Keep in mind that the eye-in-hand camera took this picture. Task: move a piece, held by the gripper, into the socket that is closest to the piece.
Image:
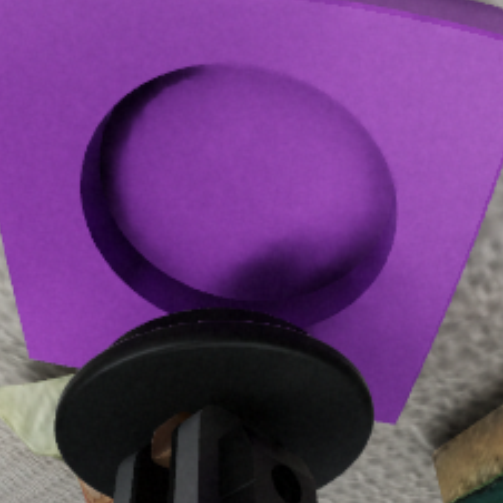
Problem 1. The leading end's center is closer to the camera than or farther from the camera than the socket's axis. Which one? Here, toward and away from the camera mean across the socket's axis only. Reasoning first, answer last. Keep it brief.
Leading end at (212, 394), socket at (233, 217)
Gap along the axis ≈ 22.1 mm
Pushed straight in, it lands at (231, 318)
Its miss has a component of 97.9 px farther from the camera
Scale that way ≈ 3.73 px/mm
Offset = 97.9 / 3.73 = 26.2 mm
Answer: Farther
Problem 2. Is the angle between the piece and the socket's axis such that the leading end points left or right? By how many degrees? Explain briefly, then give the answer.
Leading end at (212, 394)
10 mm back along its center line: (215, 437)
If it were straight, that would be at (202, 435)
The difference has a component of 12.6 px right
At about 5.38 px/mm, that's 12.6 / 5.38 = 2.3 mm
Its rear end leans asin(2.3 / 10) = 13° that way, so its leading end points left
Answer: 13 degrees left
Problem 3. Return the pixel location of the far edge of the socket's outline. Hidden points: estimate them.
(206, 328)
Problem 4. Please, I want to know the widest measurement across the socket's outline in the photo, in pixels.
321
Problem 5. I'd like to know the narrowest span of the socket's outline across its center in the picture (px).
265
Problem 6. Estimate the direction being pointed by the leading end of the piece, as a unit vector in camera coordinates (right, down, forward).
[-0.04, -0.73, 0.68]
